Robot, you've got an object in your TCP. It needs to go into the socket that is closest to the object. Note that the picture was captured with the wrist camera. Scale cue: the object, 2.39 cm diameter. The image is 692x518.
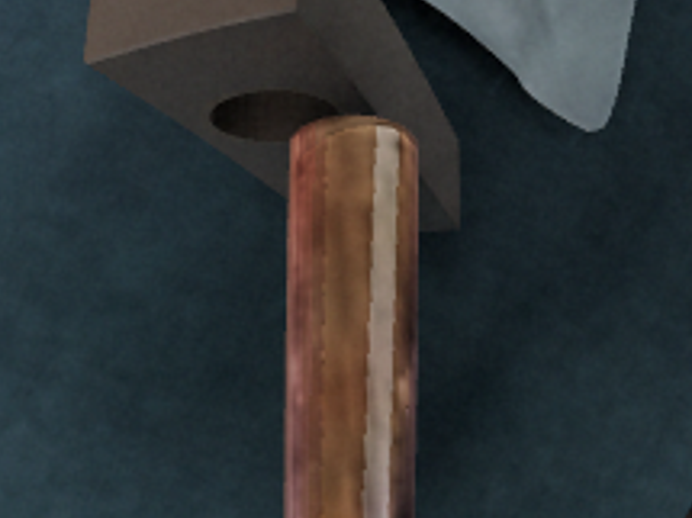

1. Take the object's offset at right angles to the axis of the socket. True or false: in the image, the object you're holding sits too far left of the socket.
False
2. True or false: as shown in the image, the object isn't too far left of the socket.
True
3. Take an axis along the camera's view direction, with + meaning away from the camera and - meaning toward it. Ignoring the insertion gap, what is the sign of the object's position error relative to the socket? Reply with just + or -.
-
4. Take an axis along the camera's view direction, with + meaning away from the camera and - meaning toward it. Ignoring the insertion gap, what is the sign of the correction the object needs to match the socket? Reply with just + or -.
+
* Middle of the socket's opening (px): (275, 117)
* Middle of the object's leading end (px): (354, 136)
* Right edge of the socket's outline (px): (340, 117)
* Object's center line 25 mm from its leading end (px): (352, 255)
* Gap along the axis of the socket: 8 mm
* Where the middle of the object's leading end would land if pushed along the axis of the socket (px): (354, 98)
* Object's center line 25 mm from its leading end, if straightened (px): (353, 255)
